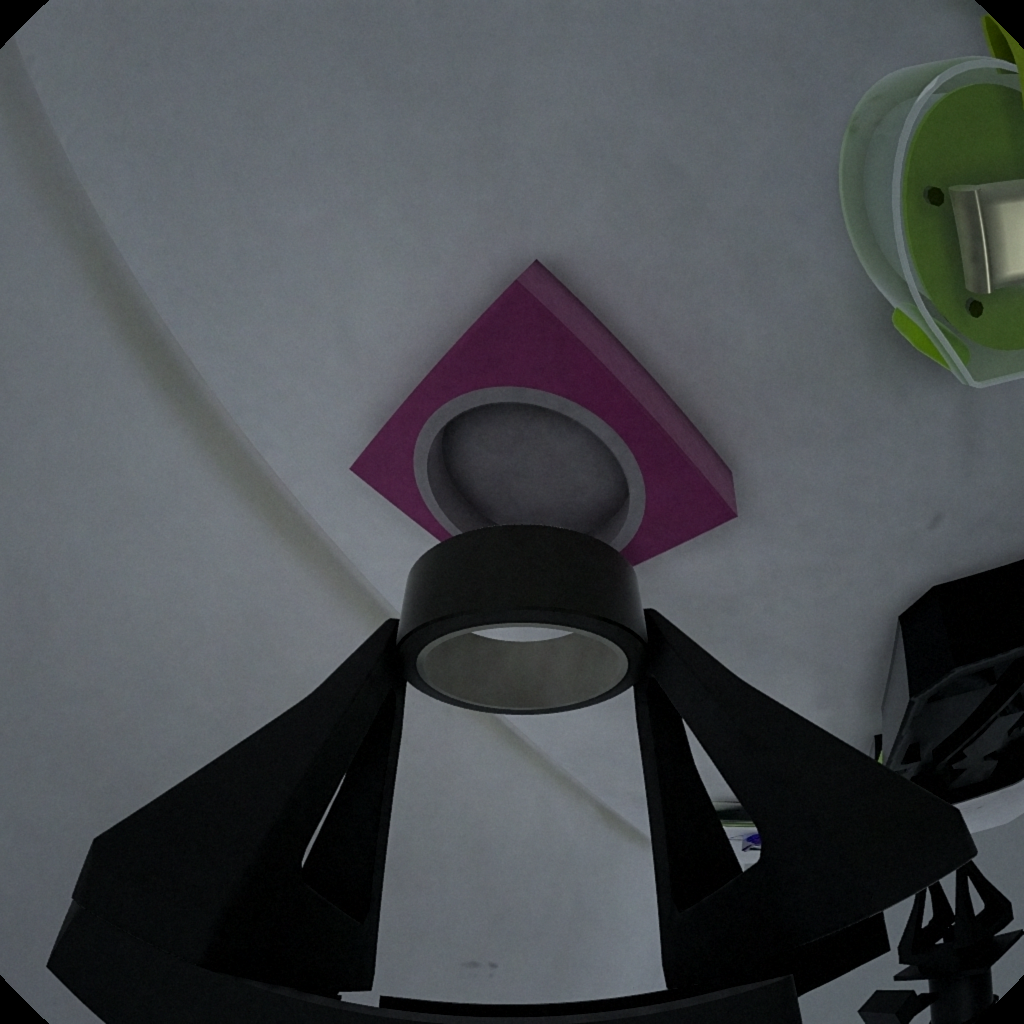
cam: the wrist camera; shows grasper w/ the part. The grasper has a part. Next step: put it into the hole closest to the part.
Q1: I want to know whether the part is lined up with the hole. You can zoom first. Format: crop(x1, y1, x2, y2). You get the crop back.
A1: crop(340, 230, 790, 680)
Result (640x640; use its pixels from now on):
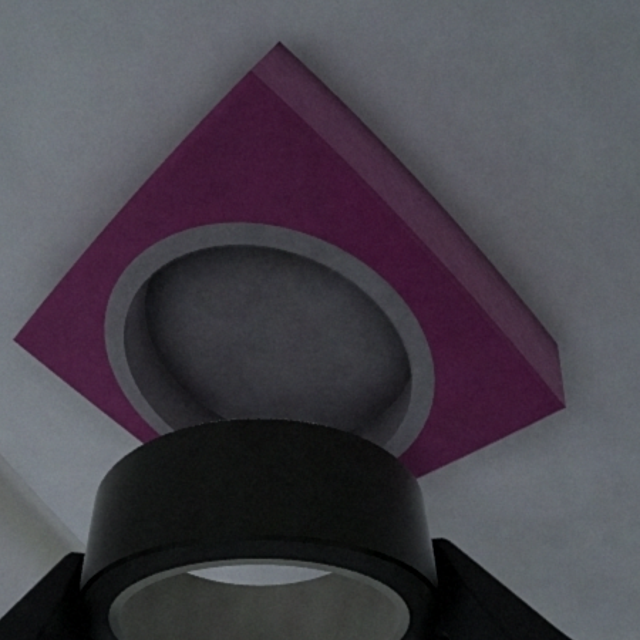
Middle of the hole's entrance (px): x=262, y=374
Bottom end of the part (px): x=259, y=526
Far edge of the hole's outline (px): x=234, y=464
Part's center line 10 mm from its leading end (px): x=259, y=583
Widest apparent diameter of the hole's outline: 297 px
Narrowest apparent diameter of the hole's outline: 218 px
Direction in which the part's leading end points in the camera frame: [0.02, -0.73, 0.69]
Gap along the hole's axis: 28.5 mm
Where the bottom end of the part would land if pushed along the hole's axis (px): x=298, y=402

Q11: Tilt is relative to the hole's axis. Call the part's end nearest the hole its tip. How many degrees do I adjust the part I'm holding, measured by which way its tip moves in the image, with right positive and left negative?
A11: 15°

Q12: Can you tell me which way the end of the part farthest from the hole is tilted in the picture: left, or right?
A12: Right

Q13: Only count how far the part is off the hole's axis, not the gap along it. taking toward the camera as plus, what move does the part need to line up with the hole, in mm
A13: +3.5 mm

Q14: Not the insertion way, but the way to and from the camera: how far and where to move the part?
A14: 3.5 mm closer to the camera
